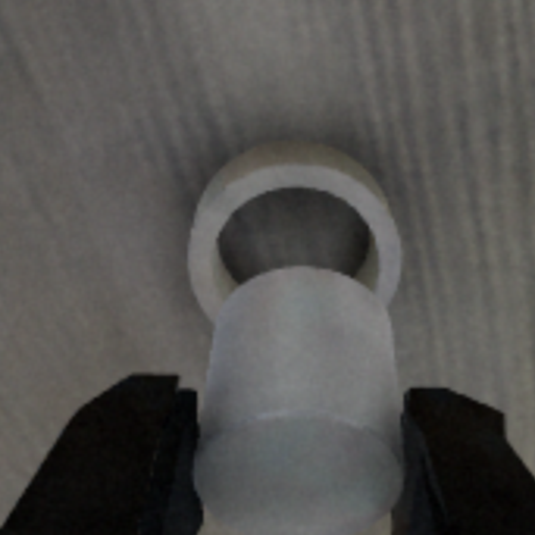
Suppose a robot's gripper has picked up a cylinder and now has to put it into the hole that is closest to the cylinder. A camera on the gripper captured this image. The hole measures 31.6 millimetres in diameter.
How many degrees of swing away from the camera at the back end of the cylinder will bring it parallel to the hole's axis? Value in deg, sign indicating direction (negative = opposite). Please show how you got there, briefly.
Leading end at [303, 337]
30 mm back along its center line: [299, 484]
If it were straight, that would be at [313, 452]
The difference has a component of 33.5 px away from the camera
At about 5.83 px/mm, that's 33.5 / 5.83 = 5.7 mm
Its back end leans asin(5.7 / 30) = 11° that way, so its leading end points toward the camera
So: -11
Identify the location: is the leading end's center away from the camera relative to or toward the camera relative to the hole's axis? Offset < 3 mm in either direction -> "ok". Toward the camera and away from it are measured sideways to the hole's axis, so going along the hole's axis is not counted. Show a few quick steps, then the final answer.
Leading end at [303, 337], hole at [296, 267]
Gap along the axis ≈ 25.3 mm
Pushed straight in, it lands at [298, 270]
Its miss has a component of 2.4 px away from the camera
Scale that way ≈ 4.74 px/mm
Offset = 2.4 / 4.74 = 0.5 mm
So: ok
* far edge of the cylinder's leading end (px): [309, 398]
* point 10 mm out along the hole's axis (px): [298, 291]
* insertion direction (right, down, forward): [-0.09, -0.51, 0.86]
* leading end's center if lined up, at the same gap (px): [301, 334]
